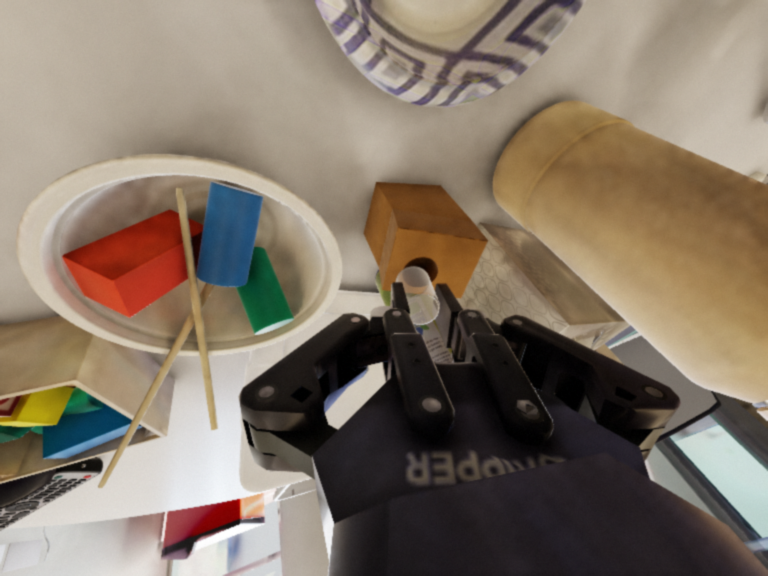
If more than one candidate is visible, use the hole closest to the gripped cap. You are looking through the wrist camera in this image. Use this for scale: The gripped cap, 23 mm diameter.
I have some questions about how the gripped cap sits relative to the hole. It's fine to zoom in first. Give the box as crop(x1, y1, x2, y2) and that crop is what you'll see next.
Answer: crop(320, 240, 450, 370)
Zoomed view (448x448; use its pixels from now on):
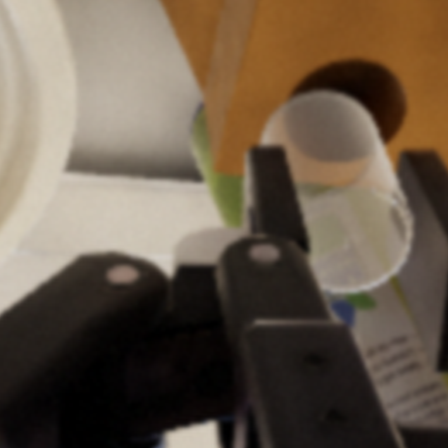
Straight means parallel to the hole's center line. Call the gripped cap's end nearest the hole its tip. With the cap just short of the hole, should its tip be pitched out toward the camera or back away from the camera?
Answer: Out toward the camera
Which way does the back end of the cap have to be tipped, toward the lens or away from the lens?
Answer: Away from the lens
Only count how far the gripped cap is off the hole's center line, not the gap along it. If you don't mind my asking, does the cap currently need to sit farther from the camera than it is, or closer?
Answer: closer
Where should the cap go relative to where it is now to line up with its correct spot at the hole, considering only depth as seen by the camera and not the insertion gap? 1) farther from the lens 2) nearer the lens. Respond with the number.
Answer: 2
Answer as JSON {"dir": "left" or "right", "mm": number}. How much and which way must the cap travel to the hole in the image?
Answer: {"dir": "right", "mm": 6.9}
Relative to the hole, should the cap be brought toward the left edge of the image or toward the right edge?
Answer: It should be brought toward the right edge.
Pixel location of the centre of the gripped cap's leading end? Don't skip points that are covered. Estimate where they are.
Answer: [318, 145]
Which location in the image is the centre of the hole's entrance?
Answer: [345, 113]
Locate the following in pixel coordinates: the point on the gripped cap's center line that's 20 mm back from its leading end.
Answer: [334, 192]
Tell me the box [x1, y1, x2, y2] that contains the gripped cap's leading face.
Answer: [260, 90, 377, 197]
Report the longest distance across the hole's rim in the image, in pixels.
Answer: 126
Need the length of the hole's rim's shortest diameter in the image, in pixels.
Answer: 100
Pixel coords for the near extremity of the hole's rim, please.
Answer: [330, 63]
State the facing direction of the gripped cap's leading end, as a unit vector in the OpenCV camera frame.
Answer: [-0.05, -0.44, 0.90]
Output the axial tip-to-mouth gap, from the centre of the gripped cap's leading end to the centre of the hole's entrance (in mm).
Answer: 4.8
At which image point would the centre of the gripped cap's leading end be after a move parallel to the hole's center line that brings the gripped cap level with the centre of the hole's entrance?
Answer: [314, 131]
